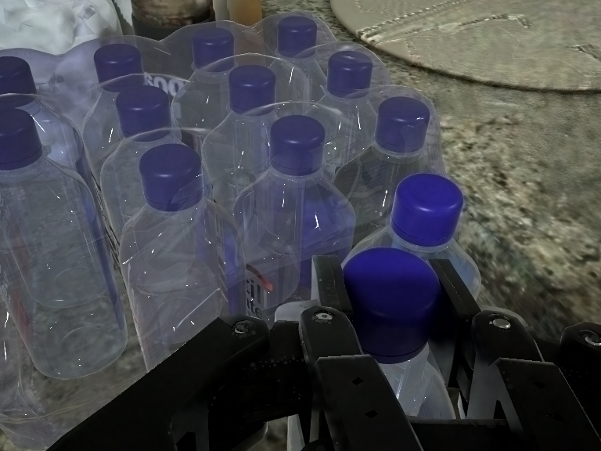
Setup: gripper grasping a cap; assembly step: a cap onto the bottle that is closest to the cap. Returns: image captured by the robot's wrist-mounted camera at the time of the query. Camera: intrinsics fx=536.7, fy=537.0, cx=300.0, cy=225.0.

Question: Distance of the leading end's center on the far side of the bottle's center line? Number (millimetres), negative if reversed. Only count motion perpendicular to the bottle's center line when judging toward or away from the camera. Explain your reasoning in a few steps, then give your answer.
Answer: Leading end at (381, 323), bottle at (393, 337)
Gap along the axis ≈ 11.4 mm
Pushed straight on, it lands at (375, 346)
Its miss has a component of 13.1 px nearer to the camera
Scale that way ≈ 2.47 px/mm
Offset = 13.1 / 2.47 = 5.3 mm
Answer: -5.3
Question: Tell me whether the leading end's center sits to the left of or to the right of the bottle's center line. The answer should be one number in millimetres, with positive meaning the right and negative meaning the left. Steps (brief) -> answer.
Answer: Leading end at (381, 323), bottle at (393, 337)
Gap along the axis ≈ 11.4 mm
Pushed straight on, it lands at (375, 346)
Its miss has a component of 15.1 px to the left
Scale that way ≈ 3.18 px/mm
Offset = 15.1 / 3.18 = 4.7 mm
Answer: -4.7
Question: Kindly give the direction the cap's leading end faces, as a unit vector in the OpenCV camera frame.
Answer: [-0.06, 0.74, 0.67]
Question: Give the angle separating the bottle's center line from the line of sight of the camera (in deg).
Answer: 39
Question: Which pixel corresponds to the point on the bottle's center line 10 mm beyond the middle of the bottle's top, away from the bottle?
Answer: (398, 317)
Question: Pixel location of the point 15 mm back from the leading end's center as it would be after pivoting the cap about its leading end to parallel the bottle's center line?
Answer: (388, 289)
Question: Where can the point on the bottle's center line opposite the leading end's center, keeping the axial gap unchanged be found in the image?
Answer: (399, 314)
